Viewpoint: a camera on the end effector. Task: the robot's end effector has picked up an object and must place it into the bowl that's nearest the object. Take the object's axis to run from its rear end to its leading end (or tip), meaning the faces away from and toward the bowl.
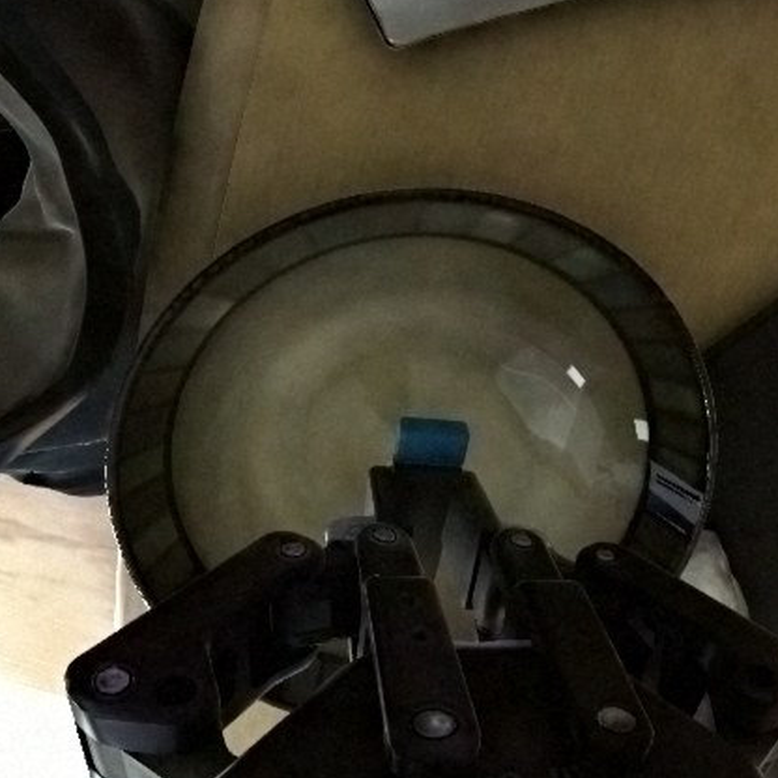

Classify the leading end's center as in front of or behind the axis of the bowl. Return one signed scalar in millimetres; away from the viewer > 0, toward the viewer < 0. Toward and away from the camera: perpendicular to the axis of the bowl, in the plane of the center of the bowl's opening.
-9

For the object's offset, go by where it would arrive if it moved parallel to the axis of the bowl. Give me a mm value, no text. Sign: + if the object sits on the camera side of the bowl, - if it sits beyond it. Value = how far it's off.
9

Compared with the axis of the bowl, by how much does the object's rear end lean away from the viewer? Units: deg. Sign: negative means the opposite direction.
9

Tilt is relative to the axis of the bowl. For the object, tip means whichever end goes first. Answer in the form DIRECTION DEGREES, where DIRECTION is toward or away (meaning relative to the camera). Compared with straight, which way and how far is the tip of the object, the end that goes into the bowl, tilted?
toward 9

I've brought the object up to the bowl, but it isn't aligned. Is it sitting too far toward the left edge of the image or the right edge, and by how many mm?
The left edge, 3 mm

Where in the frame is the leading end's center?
(413, 520)

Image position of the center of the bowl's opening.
(424, 529)

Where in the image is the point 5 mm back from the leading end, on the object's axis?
(414, 531)

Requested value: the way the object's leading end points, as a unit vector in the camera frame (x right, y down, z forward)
[0.03, -0.64, 0.76]

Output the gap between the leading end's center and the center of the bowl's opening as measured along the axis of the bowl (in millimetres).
7 mm

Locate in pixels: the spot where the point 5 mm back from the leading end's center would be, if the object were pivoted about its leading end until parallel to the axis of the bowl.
(415, 529)

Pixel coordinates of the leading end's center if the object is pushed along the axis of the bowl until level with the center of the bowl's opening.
(411, 507)

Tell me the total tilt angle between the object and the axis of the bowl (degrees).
9°
